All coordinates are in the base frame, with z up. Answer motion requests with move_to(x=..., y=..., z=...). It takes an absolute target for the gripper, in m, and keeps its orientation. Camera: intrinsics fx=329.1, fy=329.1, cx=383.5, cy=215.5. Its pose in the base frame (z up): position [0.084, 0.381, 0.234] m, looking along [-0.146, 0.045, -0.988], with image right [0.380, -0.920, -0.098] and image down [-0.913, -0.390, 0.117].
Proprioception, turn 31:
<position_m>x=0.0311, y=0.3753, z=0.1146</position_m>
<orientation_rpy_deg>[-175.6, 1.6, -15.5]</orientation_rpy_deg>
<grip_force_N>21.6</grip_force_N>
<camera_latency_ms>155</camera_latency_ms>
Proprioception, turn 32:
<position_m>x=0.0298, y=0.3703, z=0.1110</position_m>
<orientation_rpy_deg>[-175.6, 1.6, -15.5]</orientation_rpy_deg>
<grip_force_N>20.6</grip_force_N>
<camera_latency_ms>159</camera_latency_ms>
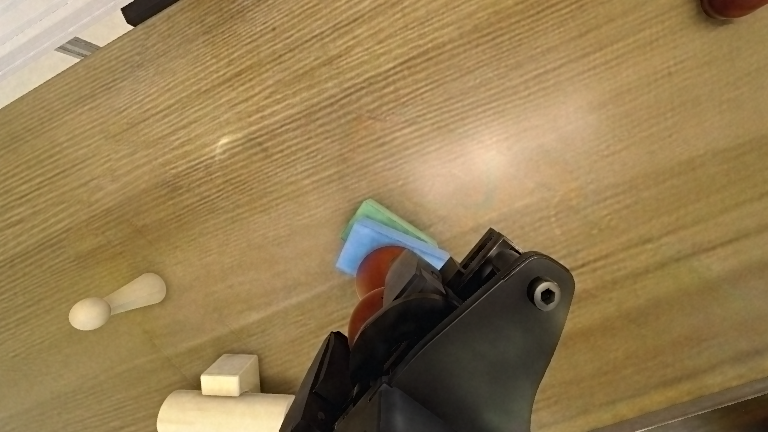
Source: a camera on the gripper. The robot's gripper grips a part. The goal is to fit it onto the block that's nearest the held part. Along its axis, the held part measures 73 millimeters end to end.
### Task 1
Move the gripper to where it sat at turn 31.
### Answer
move_to(x=0.0311, y=0.3753, z=0.1146)

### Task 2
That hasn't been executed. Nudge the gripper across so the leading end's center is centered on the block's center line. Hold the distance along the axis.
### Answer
move_to(x=0.0356, y=0.3730, z=0.1110)

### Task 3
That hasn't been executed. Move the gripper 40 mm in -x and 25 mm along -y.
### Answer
move_to(x=-0.0102, y=0.3453, z=0.1110)

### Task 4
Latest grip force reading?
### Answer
20.6 N
